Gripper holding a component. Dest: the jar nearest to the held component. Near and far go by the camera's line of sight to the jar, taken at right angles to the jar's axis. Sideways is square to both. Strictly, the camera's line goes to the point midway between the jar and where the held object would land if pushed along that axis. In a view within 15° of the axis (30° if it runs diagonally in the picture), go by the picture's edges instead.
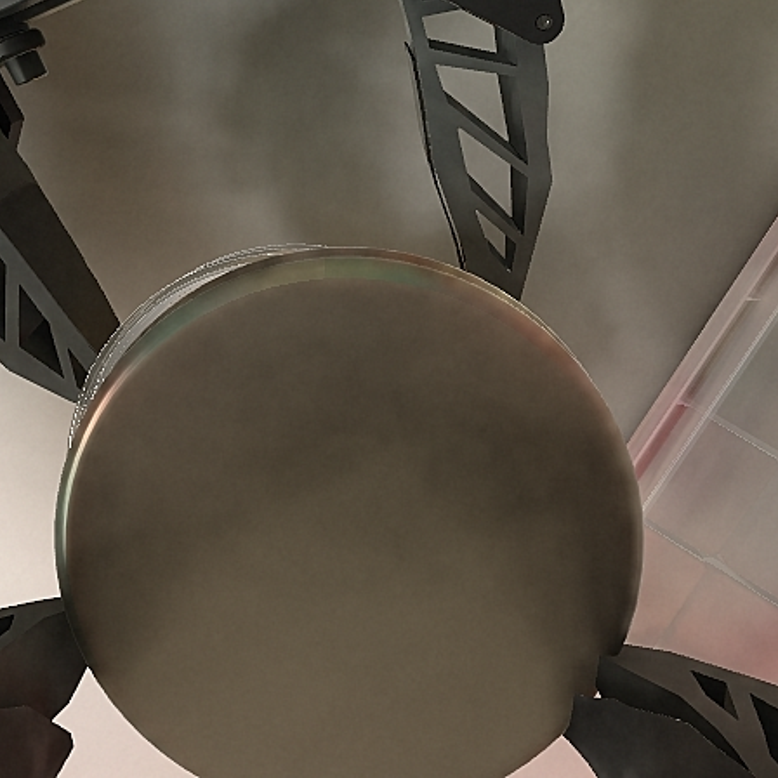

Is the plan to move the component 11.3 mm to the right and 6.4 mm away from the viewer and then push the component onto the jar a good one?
No. That move goes the wrong way. Tilt the component's rear end 10 deg to the left, pivoting on its leading end. Shift the component 11.3 mm to the left and 6.4 mm away from the viewer. Then guide it straight on.
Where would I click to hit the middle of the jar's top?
(282, 491)
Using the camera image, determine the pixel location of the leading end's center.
(346, 523)
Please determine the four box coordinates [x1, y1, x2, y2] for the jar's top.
[64, 252, 528, 721]
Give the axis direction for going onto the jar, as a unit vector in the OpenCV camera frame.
[0.17, -0.05, 0.98]
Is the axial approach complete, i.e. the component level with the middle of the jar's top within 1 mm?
No
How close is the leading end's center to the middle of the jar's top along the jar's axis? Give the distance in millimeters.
12.6 mm
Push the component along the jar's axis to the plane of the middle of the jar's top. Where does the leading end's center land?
(358, 494)
